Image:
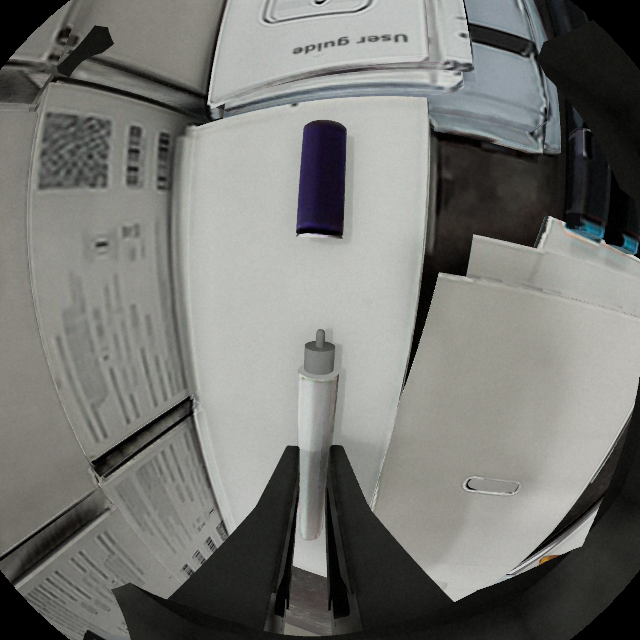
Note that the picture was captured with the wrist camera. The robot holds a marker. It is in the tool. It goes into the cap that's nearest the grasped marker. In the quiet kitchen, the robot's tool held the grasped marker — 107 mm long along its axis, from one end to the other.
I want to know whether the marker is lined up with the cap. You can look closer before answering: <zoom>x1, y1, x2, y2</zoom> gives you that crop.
<zoom>140, 160, 420, 440</zoom>
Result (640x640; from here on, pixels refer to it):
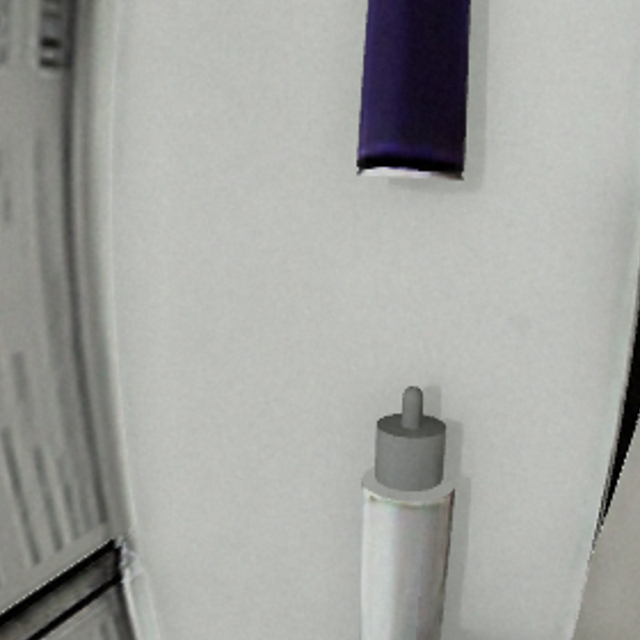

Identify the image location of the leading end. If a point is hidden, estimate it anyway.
[413, 386]

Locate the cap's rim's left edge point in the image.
[365, 175]

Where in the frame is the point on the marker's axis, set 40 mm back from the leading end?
[399, 632]

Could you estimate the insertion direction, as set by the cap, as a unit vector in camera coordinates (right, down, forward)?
[0.05, -0.95, -0.30]

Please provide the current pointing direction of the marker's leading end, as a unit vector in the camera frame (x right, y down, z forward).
[0.05, -0.96, -0.26]

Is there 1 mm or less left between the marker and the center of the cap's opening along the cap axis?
No

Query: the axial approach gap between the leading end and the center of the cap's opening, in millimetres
26.5 mm

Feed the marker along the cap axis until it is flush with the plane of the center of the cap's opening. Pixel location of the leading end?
[424, 177]

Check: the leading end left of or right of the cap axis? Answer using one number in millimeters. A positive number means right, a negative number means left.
1.8

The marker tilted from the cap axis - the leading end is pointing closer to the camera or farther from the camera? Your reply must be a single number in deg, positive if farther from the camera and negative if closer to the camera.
2

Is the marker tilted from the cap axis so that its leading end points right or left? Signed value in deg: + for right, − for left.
0
